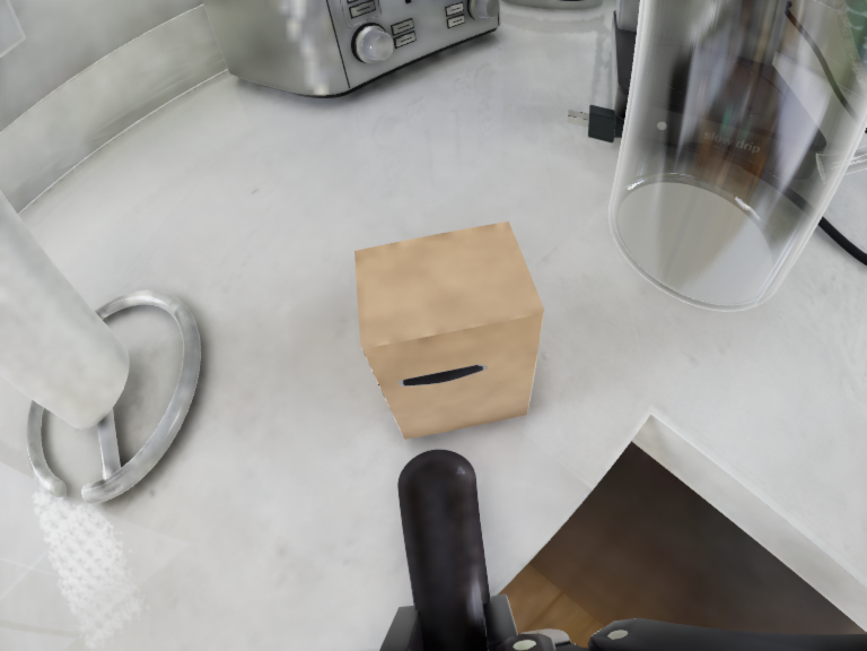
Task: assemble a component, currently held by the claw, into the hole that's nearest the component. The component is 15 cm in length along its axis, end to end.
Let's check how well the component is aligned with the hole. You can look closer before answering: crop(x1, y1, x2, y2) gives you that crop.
crop(210, 201, 660, 651)
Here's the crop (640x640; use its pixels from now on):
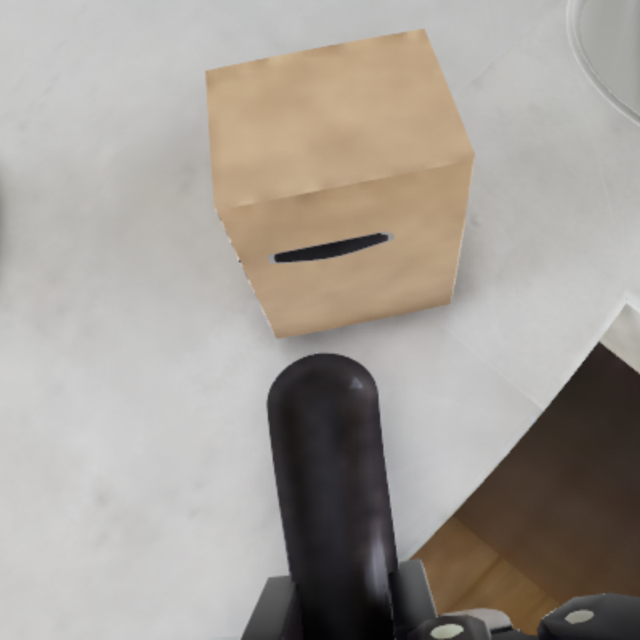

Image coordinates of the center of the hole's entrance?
(331, 250)

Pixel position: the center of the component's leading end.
(316, 355)

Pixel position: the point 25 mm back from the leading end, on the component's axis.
(331, 457)

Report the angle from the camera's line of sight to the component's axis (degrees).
66

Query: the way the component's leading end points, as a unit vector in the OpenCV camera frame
[-0.13, -0.75, 0.65]

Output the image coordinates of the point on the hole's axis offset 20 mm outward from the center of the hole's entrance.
(347, 331)

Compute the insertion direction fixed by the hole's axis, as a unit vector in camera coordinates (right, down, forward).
[-0.16, -0.79, 0.59]

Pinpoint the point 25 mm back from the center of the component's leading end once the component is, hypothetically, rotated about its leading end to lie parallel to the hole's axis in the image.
(333, 459)

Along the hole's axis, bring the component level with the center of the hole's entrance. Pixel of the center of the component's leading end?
(304, 285)

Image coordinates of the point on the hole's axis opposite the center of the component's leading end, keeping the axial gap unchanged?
(346, 325)

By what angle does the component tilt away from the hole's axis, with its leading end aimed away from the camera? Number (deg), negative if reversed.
+4

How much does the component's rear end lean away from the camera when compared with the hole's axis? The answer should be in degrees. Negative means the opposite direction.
-4

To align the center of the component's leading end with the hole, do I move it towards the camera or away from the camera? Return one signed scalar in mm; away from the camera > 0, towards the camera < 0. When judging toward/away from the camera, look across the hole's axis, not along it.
-15.1

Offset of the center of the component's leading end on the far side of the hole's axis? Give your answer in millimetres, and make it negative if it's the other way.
+15.1

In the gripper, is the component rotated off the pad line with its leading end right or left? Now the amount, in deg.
2° left

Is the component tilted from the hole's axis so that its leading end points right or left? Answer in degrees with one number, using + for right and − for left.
+1

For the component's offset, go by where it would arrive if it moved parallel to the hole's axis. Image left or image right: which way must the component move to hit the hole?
Image right

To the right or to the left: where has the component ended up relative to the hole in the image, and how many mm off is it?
To the left, 7.8 mm
